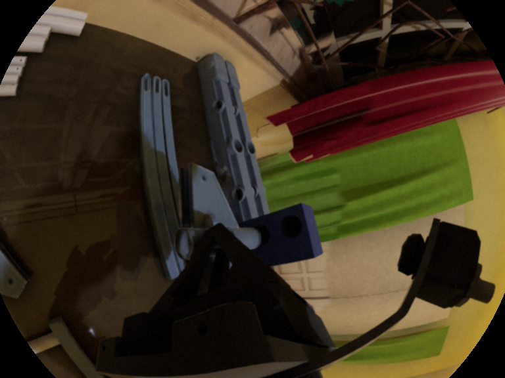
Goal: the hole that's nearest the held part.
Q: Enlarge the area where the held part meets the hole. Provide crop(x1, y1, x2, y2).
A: crop(180, 200, 280, 300)
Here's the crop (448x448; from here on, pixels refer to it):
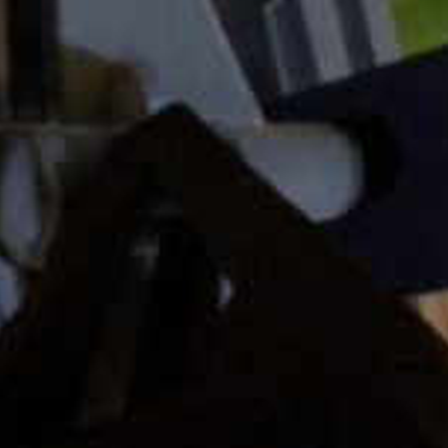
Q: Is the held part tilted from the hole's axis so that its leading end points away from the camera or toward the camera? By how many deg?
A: away, 1 degree
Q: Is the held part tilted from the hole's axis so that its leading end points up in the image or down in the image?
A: up
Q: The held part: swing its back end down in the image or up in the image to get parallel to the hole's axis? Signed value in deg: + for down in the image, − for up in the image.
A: -3
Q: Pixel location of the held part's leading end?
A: (322, 171)
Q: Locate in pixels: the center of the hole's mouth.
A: (357, 156)
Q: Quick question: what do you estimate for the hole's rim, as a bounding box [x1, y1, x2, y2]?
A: [317, 108, 399, 204]
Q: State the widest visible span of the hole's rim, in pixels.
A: 95 px
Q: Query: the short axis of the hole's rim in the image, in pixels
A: 82 px
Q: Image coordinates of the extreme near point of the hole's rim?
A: (399, 155)
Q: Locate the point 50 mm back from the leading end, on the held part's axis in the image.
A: (178, 186)
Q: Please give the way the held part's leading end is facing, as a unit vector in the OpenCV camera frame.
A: [0.54, 0.15, 0.83]
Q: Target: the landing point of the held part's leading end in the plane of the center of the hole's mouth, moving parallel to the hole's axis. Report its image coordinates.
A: (357, 170)
